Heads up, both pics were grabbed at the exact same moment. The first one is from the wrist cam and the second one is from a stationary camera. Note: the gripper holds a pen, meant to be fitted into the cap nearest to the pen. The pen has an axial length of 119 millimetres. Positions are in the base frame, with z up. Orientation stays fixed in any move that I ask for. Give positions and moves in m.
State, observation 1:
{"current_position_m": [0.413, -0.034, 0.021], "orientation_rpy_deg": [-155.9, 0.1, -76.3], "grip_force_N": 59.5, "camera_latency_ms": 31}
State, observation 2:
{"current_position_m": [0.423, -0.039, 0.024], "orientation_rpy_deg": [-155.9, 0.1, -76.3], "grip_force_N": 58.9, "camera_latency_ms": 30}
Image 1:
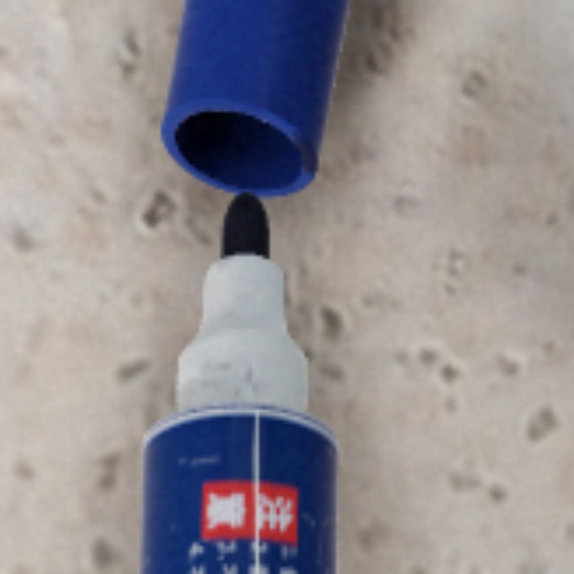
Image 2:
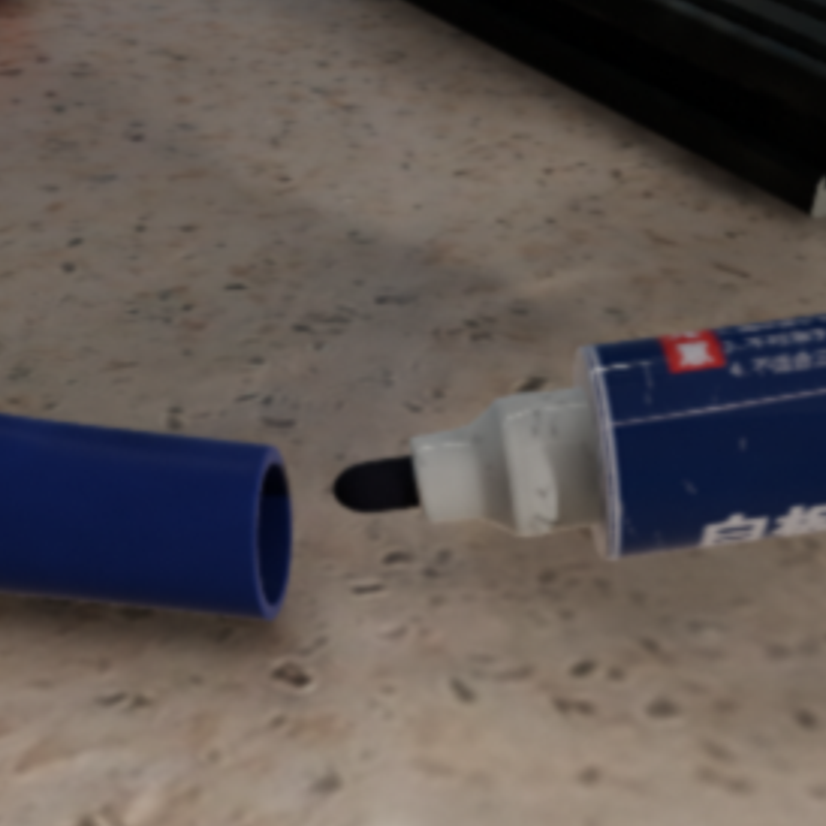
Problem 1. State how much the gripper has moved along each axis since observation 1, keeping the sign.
[0.010, -0.005, 0.003]
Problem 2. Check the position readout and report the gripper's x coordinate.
0.423
